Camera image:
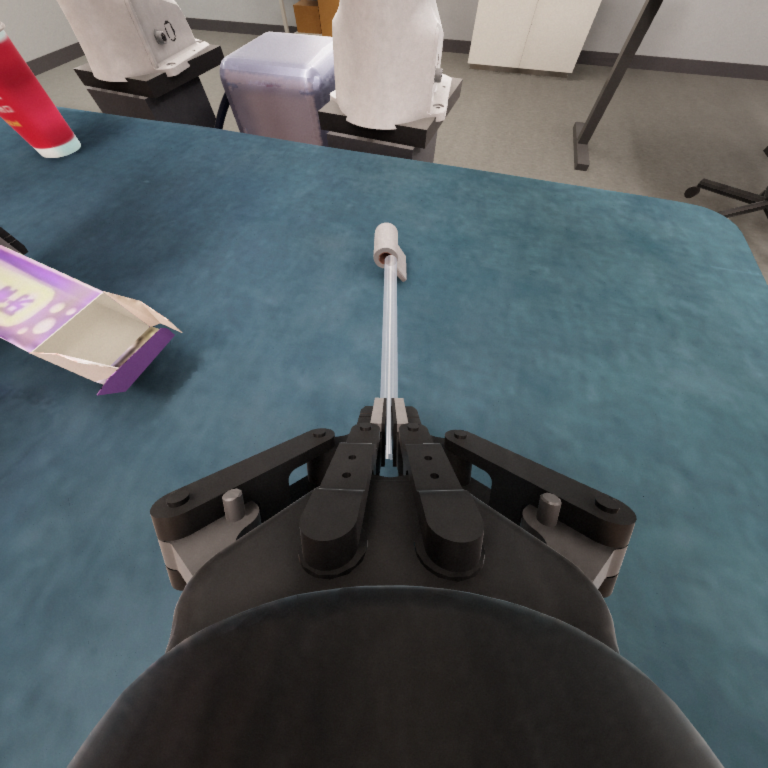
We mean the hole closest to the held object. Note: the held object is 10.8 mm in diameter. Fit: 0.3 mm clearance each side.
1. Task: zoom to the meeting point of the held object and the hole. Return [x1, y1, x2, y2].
[340, 220, 440, 320]
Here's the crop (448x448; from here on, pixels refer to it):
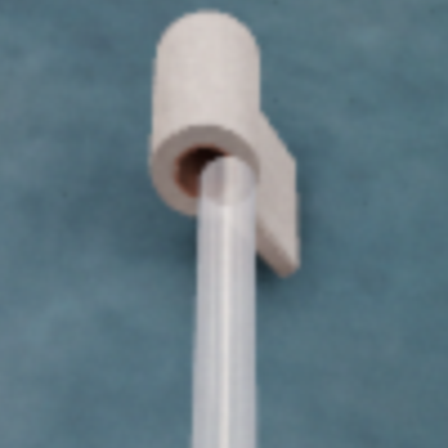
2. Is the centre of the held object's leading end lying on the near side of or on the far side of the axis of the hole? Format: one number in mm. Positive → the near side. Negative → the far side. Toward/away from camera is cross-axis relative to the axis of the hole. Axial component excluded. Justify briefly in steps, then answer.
Leading end at (227, 182), hole at (204, 172)
Gap along the axis ≈ 2.3 mm
Pushed straight in, it lands at (227, 174)
Its miss has a component of 1.2 px to the far side
Scale that way ≈ 4.28 px/mm
Offset = 1.2 / 4.28 = 0.3 mm
Final answer: -0.3
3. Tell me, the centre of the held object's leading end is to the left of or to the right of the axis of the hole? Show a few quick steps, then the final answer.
Leading end at (227, 182), hole at (204, 172)
Gap along the axis ≈ 2.3 mm
Pushed straight in, it lands at (227, 174)
Its miss has a component of 22.5 px right
Scale that way ≈ 4.94 px/mm
Offset = 22.5 / 4.94 = 4.6 mm
Final answer: right
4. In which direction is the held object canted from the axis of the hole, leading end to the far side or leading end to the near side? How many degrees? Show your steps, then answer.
Leading end at (227, 182)
50 mm back along its center line: (225, 346)
If it were straight, that would be at (224, 368)
The difference has a component of 20.0 px to the near side
At about 4.05 px/mm, that's 20.0 / 4.05 = 4.9 mm
Its rear end leans asin(4.9 / 50) = 6° that way, so its leading end points to the far side
Final answer: far side, 6°
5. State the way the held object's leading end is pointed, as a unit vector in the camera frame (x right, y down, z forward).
[0.02, -0.84, 0.55]
